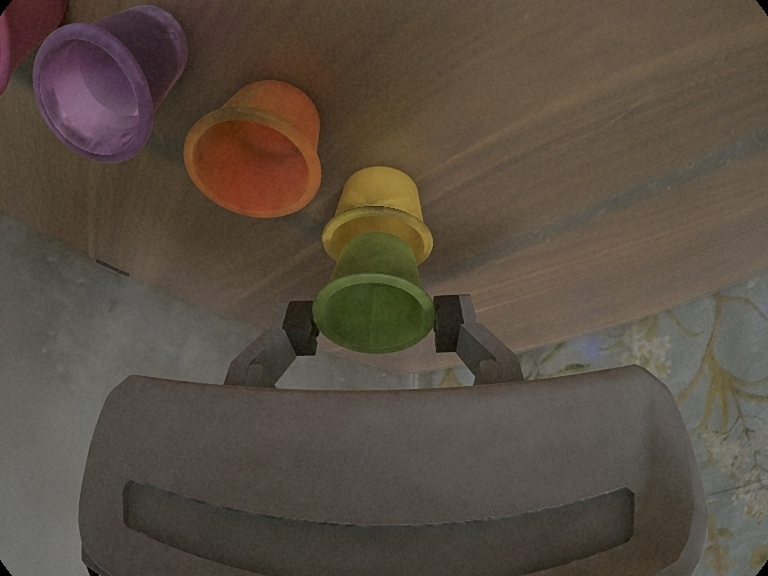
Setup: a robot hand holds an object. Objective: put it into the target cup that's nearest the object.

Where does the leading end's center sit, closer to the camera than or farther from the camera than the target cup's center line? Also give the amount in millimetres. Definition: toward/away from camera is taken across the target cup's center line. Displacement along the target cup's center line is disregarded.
0 mm

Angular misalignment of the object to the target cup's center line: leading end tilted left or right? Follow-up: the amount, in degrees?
0°

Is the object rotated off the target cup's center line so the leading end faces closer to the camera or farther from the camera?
Farther

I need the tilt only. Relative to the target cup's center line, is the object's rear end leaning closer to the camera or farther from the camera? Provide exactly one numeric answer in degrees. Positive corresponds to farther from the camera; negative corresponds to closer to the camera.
-18

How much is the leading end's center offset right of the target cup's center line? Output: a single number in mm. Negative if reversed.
1

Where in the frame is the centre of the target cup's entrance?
(377, 247)

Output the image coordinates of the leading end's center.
(377, 261)

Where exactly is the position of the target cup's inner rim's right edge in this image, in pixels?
(423, 250)

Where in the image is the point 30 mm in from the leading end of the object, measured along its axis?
(374, 307)

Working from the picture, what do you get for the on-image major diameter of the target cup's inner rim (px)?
94 px

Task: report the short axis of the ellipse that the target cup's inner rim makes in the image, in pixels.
54 px

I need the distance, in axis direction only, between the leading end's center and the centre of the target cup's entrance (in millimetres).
9 mm

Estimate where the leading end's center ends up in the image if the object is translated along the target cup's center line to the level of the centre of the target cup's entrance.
(378, 246)

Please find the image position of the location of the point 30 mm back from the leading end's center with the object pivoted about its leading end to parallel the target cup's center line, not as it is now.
(373, 318)
